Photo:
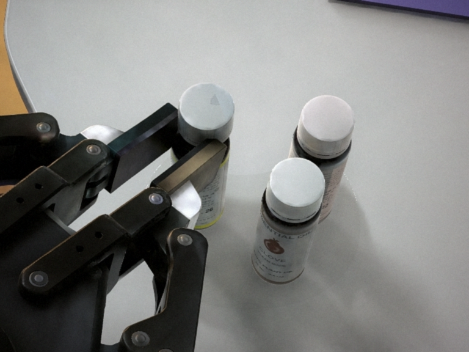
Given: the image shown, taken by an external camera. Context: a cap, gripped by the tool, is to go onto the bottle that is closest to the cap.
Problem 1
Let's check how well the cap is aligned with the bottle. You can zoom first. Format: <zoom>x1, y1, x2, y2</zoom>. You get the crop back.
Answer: <zoom>160, 70, 260, 170</zoom>
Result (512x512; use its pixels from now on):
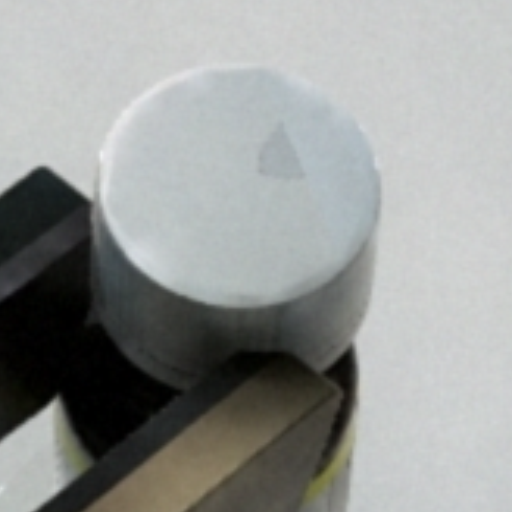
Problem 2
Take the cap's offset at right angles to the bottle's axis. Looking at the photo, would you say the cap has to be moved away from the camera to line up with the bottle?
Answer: No
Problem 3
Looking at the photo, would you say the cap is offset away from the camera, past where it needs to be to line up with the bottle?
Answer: Yes
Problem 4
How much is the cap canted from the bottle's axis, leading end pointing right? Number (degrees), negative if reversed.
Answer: -1
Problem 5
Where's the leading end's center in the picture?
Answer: (231, 274)
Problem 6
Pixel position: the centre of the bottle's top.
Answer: (211, 310)
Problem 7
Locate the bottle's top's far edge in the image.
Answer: (217, 218)
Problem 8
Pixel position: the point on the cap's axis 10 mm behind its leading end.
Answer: (236, 207)
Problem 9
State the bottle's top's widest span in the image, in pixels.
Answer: 213 px
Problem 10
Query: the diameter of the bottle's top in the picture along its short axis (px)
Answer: 184 px
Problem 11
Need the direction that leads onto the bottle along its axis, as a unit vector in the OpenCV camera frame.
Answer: [-0.06, 0.45, 0.89]
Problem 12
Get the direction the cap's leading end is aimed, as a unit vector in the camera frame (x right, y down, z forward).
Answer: [-0.07, 0.44, 0.89]
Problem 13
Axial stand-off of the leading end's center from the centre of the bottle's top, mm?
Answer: 2.8 mm
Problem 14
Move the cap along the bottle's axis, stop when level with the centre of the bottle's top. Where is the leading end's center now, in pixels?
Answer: (230, 292)
